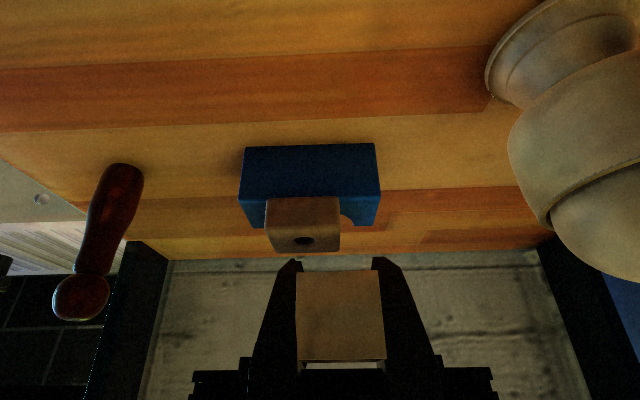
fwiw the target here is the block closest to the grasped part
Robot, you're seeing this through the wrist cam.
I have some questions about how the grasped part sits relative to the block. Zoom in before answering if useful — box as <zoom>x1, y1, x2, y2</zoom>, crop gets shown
<zoom>210, 120, 490, 400</zoom>
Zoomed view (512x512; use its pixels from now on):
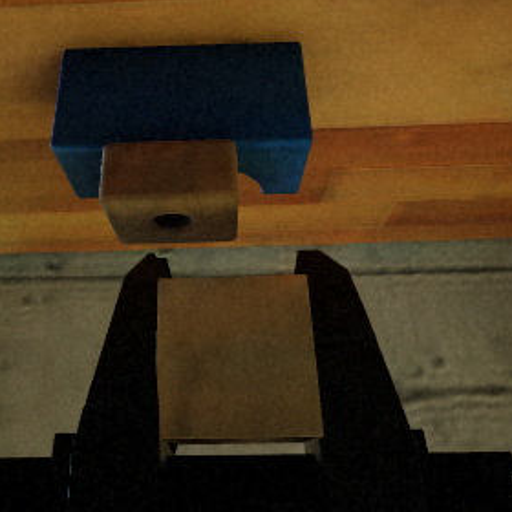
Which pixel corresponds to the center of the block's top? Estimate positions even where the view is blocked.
[173, 223]
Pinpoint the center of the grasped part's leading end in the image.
[233, 294]
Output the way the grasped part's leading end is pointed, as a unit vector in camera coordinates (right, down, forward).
[-0.01, -0.87, 0.49]
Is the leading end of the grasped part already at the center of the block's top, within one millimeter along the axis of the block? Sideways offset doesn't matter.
No
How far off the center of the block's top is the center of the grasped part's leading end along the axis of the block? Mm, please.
17 mm
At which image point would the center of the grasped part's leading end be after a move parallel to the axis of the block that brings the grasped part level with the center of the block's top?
[230, 224]
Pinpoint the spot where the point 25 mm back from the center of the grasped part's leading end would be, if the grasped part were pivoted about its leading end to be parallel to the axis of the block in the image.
[238, 420]
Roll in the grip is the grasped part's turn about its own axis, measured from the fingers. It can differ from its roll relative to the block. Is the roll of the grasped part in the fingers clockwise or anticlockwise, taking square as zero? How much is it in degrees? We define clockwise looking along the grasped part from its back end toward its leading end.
0 deg
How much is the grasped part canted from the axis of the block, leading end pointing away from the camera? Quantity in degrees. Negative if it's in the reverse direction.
0
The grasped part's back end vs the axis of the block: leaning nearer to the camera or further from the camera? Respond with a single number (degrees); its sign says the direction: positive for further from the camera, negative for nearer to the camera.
0
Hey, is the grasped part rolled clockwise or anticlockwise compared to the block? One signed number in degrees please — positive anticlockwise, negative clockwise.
1
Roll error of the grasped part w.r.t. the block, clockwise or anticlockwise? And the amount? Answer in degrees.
Anticlockwise, 1 deg
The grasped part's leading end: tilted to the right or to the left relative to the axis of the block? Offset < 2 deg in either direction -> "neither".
neither
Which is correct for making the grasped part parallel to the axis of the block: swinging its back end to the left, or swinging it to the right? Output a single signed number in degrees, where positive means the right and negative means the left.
0
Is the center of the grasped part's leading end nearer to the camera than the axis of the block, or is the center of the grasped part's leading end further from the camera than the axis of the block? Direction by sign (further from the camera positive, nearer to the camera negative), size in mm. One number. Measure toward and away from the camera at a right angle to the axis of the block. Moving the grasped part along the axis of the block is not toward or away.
1
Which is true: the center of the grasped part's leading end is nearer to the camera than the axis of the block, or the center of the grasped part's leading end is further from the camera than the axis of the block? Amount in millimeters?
Further, 1 mm
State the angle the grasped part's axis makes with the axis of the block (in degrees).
0 deg
